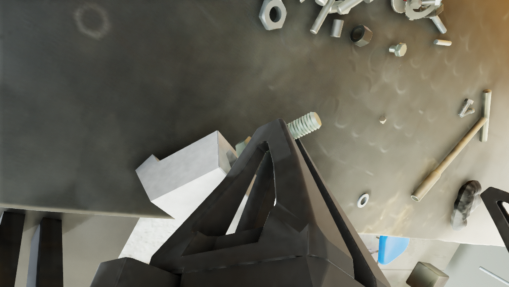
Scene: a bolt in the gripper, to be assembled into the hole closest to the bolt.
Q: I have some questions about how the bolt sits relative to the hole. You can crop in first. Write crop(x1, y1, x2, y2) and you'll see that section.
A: crop(170, 70, 340, 240)
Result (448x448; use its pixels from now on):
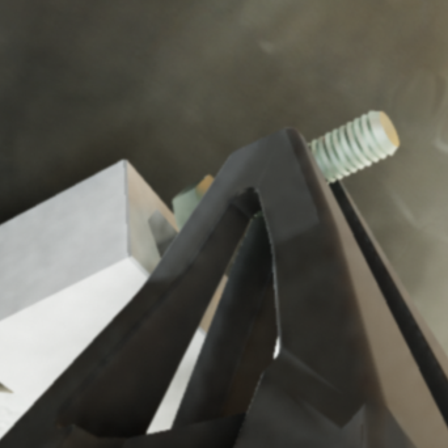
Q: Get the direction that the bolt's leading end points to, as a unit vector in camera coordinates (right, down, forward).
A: [-0.79, 0.40, 0.47]
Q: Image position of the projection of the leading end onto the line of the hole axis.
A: (199, 232)
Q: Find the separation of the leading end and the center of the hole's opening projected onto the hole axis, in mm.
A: 7
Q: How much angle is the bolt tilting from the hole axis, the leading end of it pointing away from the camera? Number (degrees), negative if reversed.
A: 15
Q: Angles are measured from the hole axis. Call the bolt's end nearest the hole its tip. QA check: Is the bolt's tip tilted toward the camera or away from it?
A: The tip is tilted 15° away from the camera.
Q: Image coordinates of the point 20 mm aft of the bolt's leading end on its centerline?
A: (278, 183)
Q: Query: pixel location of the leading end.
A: (195, 223)
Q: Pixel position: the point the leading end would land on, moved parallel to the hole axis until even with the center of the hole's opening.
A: (166, 238)
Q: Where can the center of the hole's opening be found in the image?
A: (170, 246)
